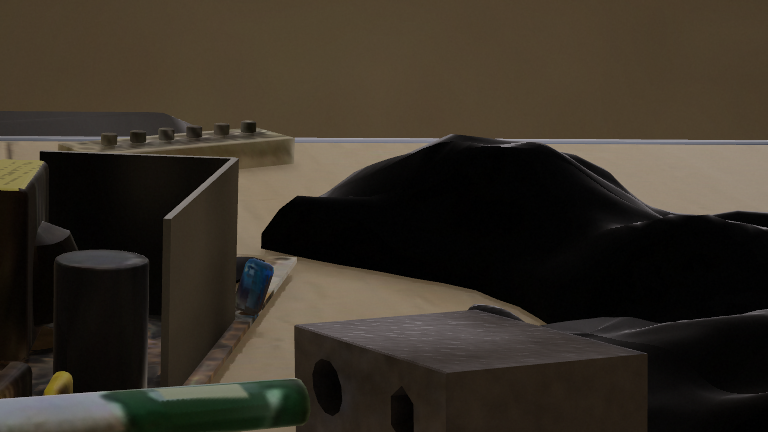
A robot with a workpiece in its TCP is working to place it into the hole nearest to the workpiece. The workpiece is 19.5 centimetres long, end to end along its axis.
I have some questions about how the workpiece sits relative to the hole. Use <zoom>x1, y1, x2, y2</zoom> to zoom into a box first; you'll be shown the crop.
<zoom>140, 122, 450, 432</zoom>
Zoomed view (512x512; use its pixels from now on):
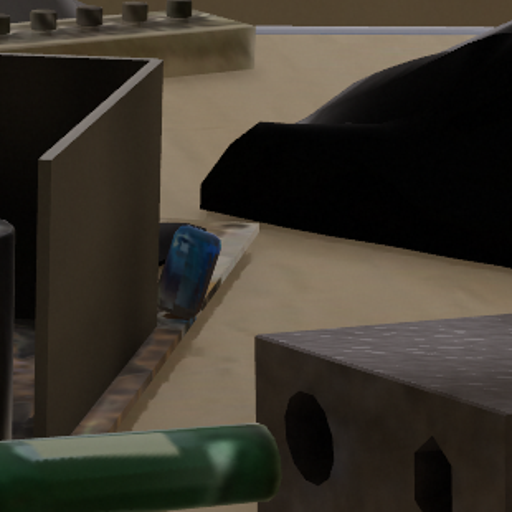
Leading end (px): (263, 461)
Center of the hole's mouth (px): (309, 438)
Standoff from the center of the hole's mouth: 5.9 mm
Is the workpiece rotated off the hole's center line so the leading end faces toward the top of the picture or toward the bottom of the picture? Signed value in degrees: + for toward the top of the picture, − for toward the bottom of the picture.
-0.6
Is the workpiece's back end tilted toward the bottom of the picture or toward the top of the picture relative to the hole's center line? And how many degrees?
0.6 degrees up
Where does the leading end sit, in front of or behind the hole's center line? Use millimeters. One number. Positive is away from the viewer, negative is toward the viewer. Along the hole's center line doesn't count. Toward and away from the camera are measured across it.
0.5
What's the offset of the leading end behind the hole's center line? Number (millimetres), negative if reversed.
0.5
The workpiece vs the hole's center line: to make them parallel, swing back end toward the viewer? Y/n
No
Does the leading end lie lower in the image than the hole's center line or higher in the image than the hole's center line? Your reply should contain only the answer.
Lower
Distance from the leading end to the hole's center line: 2.3 mm
